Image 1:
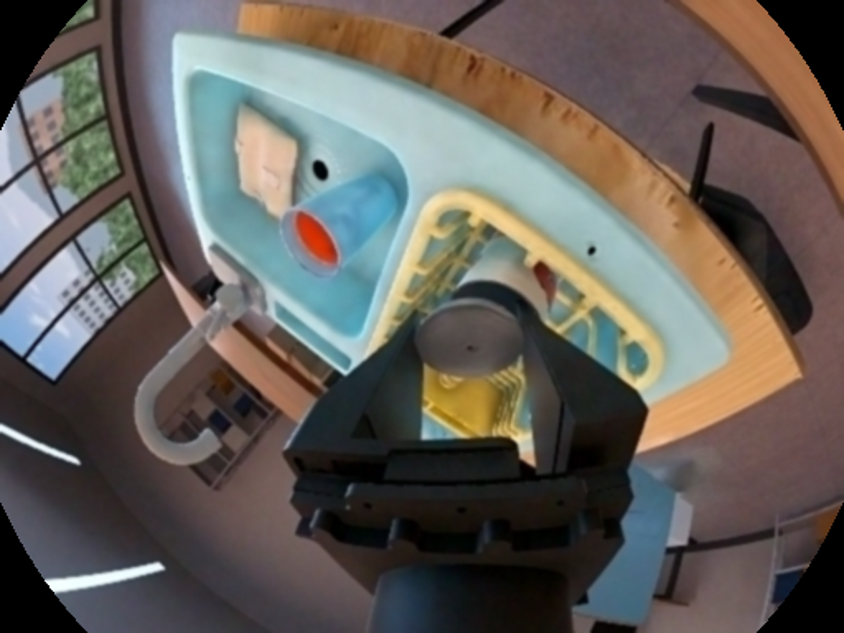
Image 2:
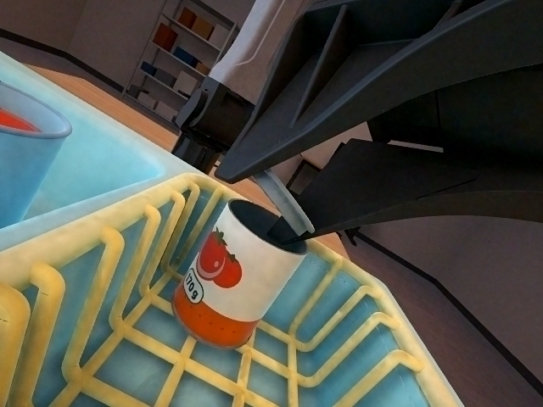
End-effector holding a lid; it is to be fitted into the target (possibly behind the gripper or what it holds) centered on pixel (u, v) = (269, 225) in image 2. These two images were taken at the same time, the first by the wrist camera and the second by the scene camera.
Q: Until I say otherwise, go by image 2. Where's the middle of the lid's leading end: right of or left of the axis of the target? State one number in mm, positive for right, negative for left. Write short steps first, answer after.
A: Leading end at (270, 200), target at (269, 225)
Gap along the axis ≈ 11.7 mm
Pushed straight in, it lands at (257, 221)
Its miss has a component of 12.3 px left
Scale that way ≈ 2.15 px/mm
Offset = 12.3 / 2.15 = 5.7 mm
Answer: -5.7

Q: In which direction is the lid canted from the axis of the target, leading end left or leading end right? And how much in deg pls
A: Left, 20°

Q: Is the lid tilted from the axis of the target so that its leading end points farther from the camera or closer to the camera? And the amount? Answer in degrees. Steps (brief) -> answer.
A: If it were straight, the lid would be seen about 77° from end-on
It's seen about 91° from end-on
Its back end leans 91 - 77 = 14° farther from the camera, so its leading end points closer to the camera
Answer: Closer, 14°

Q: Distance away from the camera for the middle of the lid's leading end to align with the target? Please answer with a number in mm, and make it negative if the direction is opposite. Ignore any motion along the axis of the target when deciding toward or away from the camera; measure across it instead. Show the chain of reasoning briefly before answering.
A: Image 2: leading end at (270, 200), target at (269, 225)
Image 1: leading end at (469, 334), target at (494, 320)
Let g be the gap along the axis, d the offset away from image 2's camera, and s the offset to the right in image 2
s ≈ -5.7 mm
In image 2 it looks 9.9 mm out along the axis: 0.96 g + 0.29 d + 0.01 s = 9.9
In image 1 it looks 10.1 mm out along the axis: 0.73 g - 0.65 d + 0.2 s = 10.1
Solving: g = 11.6 mm, d = -4.2 mm
Answer: 4.2
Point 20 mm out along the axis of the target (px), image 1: (477, 352)
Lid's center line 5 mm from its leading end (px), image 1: (469, 342)
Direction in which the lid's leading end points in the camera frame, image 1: [0.09, -0.69, 0.72]
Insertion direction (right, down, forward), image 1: [0.48, -0.64, 0.60]
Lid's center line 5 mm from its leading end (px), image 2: (279, 193)
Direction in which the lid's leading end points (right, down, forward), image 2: [-0.79, 0.61, 0.00]
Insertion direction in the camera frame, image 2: [-0.52, 0.82, 0.23]
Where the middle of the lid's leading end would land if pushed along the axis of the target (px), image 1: (479, 316)

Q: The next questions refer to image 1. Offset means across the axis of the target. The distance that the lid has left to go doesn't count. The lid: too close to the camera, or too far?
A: Too far

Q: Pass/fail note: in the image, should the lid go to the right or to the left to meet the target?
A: To the right
